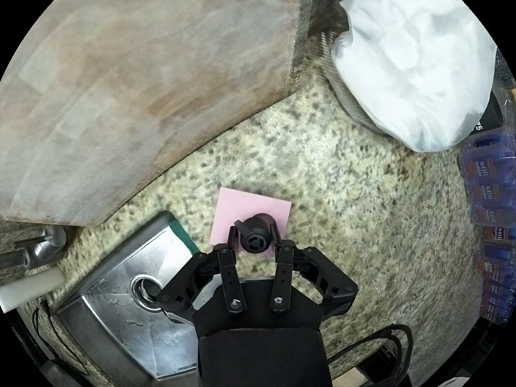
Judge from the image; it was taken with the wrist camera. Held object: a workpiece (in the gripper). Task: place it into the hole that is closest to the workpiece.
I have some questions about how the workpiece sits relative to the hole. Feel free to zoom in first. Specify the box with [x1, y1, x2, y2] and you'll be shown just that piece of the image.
[210, 170, 310, 270]
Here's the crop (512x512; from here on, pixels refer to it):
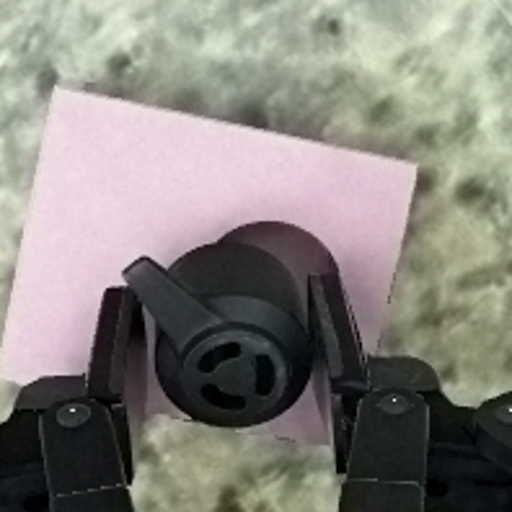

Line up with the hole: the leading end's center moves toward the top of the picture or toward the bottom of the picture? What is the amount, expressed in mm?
2.3 mm up

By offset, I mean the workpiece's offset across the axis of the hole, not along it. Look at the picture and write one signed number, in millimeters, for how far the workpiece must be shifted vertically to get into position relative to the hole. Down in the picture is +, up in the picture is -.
-2.3 mm

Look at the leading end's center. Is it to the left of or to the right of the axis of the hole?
Left

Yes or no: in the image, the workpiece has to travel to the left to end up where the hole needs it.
No

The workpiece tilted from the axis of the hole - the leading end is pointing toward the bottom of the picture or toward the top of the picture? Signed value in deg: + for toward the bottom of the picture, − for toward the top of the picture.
-14.8

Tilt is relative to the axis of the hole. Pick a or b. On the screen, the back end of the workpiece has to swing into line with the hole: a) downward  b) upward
b

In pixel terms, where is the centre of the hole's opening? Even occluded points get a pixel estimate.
(269, 291)

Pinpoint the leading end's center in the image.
(227, 306)

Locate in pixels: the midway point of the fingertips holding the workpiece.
(226, 322)

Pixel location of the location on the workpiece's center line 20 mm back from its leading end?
(234, 348)

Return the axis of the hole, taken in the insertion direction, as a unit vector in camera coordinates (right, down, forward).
[-0.05, 0.01, 1.00]

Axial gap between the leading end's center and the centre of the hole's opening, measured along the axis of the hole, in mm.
Unclear when looking along the axis: probably 0 to 15 mm. A side view would help.

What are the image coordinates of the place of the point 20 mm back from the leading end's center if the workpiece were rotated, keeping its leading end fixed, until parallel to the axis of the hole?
(231, 324)

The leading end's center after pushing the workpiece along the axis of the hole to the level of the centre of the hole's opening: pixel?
(226, 301)

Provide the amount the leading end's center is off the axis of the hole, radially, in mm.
9.7
